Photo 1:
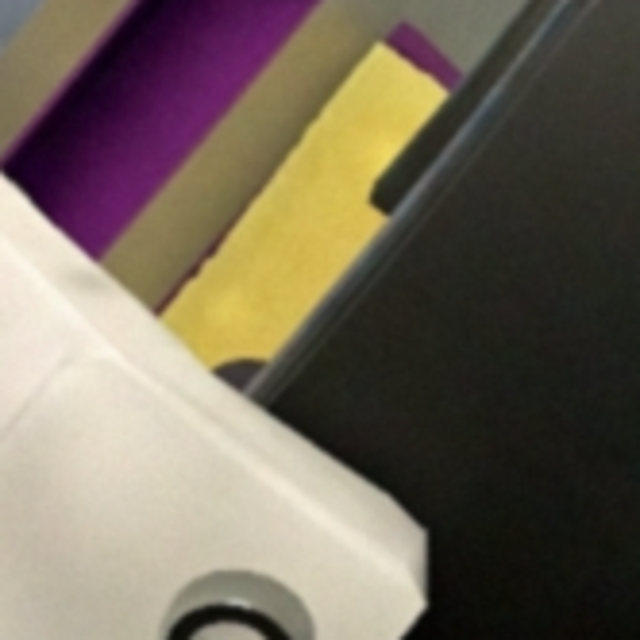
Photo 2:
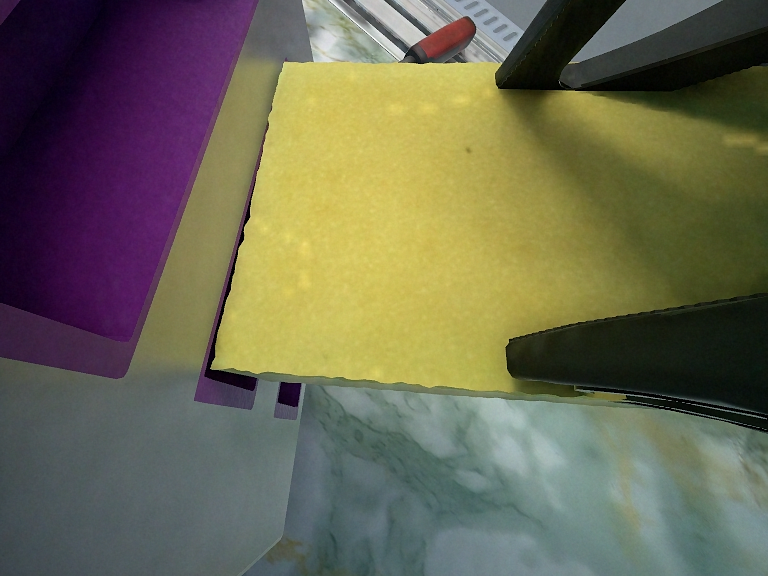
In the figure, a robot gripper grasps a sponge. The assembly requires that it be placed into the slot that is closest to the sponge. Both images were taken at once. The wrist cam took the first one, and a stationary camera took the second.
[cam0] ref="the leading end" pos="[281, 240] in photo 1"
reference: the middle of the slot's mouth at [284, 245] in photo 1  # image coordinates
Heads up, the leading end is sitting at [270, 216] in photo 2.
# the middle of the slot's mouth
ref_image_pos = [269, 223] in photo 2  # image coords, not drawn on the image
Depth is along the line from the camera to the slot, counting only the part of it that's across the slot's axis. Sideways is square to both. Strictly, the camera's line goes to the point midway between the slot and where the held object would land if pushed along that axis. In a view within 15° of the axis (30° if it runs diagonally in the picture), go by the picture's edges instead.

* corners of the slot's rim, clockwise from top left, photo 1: [390, 40], [465, 103], [188, 420], [93, 383]
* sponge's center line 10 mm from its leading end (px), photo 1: [311, 276]
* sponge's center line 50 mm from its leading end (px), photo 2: [504, 224]
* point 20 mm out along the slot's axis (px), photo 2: [358, 228]
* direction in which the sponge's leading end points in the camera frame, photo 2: [-1.00, -0.05, 0.08]
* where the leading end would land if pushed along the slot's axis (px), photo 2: [267, 216]
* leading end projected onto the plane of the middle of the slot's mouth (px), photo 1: [278, 238]
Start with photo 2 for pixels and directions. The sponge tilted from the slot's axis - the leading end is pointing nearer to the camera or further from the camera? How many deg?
further, 3°
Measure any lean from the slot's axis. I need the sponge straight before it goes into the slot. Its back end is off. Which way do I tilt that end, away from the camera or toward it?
Away from the camera.
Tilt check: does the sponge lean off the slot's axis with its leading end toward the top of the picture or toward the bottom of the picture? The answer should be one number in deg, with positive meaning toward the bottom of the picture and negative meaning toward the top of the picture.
1
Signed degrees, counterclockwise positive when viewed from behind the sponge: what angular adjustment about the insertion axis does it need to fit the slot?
-3
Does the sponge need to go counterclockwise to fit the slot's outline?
No
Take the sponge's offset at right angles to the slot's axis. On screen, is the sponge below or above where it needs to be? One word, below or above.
above
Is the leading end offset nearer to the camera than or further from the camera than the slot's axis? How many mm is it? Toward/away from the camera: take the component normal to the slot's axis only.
nearer, 1.5 mm
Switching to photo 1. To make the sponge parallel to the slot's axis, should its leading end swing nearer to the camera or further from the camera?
nearer
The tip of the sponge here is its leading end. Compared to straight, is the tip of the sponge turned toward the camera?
No
